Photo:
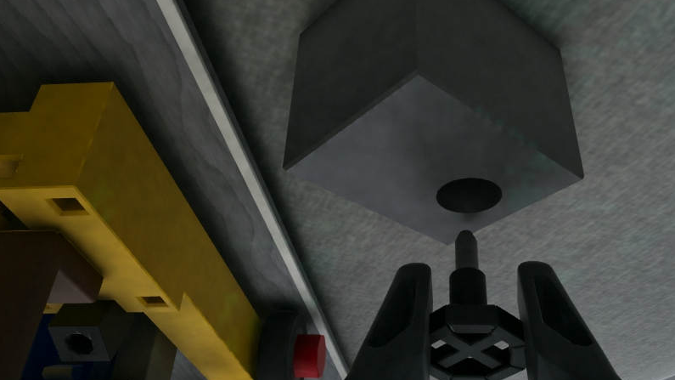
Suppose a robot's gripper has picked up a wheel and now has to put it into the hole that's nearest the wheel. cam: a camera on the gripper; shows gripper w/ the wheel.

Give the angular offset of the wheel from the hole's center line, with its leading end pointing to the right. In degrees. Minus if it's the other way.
1
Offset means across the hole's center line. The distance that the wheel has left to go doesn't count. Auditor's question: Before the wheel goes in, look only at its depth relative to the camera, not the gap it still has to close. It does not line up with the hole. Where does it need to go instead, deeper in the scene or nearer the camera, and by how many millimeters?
Nearer the camera, 9.8 mm
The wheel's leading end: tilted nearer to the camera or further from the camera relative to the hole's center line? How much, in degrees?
further, 11°
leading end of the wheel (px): (465,233)
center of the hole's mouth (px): (469,196)
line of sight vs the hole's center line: 58°
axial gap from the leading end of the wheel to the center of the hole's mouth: 2.7 mm
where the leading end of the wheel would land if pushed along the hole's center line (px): (465,221)
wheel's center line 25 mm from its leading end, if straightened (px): (473,354)
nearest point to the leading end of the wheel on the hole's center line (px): (469,208)
